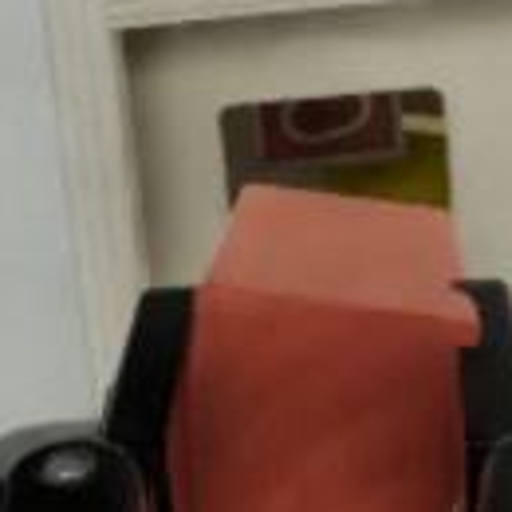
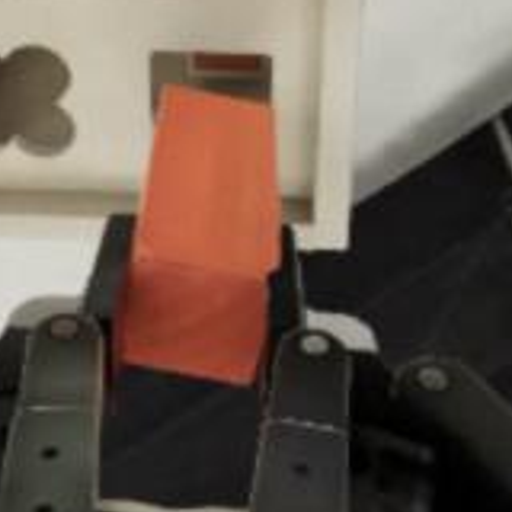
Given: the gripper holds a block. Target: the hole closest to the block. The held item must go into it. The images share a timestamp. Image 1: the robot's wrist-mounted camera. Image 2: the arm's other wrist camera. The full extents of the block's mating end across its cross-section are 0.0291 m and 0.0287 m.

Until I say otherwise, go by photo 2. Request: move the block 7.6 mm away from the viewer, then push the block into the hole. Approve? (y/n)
No. Twist the block 12° anticlockwise, as seen from its rear end. Then make that move, and guide it straight in.
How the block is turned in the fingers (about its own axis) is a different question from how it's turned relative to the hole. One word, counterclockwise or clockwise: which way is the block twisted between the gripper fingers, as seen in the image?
clockwise
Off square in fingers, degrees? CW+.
+10°
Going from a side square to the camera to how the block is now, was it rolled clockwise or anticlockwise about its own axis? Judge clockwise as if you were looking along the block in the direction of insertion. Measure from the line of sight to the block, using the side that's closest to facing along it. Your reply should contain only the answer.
Clockwise
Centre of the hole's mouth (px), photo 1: (340, 208)
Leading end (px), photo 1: (335, 296)
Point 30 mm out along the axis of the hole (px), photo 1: (341, 248)
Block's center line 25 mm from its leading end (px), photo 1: (330, 345)
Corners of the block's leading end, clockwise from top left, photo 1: (244, 181), (452, 207), (423, 408), (221, 382)
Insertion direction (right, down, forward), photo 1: [0.08, -0.27, 0.96]
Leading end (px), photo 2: (209, 139)
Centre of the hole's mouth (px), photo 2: (211, 105)
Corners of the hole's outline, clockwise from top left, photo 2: (148, 51), (272, 54), (270, 156), (153, 152)
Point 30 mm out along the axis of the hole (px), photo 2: (203, 171)
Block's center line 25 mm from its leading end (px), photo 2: (204, 204)
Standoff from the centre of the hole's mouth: 26.7 mm
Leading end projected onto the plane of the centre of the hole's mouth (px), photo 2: (215, 83)
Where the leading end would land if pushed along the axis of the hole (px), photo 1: (335, 256)
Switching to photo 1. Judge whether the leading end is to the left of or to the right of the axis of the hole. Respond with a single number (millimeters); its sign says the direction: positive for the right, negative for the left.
-0.6
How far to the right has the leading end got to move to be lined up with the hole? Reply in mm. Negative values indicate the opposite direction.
0.6
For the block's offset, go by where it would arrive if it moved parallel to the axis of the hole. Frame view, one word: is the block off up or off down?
down
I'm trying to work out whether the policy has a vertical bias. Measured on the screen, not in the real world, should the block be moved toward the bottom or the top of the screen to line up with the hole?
Top
